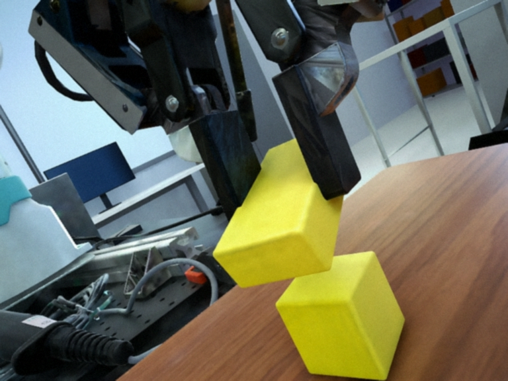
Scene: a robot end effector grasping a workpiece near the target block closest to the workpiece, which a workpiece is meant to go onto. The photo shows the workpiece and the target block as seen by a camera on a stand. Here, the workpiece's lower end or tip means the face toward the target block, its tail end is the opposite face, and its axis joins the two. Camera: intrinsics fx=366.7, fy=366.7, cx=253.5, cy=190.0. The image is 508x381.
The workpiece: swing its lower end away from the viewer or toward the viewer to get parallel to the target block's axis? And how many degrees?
Toward, 13 degrees

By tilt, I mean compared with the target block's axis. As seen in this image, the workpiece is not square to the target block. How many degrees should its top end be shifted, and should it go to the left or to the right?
6 degrees, to the right

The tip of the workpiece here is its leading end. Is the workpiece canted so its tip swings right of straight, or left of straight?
Right

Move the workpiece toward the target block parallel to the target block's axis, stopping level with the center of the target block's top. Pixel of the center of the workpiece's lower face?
(333,274)

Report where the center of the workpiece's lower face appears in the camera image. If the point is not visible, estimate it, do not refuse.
(304,212)

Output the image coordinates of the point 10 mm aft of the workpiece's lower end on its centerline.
(289,189)

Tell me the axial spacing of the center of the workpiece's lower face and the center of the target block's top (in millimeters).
24.0 mm

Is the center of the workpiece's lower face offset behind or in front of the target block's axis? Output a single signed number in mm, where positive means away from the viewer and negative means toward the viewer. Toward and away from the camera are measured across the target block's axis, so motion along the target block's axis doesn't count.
-1.6

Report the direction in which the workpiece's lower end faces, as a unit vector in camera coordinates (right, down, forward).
[0.52, 0.77, 0.37]

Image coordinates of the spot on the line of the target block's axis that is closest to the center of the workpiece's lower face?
(295,215)

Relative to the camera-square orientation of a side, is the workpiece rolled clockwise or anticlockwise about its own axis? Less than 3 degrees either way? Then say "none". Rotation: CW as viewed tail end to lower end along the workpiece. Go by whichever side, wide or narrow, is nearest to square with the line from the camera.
Clockwise

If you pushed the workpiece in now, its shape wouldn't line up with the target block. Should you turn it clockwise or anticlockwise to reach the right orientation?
Turn it clockwise.

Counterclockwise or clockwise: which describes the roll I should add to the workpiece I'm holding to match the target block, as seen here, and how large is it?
Clockwise, 9°.

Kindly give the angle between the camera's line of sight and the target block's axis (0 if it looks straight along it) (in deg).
64 degrees

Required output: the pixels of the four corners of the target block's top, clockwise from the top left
(308,258), (376,248), (347,300), (271,304)

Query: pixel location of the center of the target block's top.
(324,276)
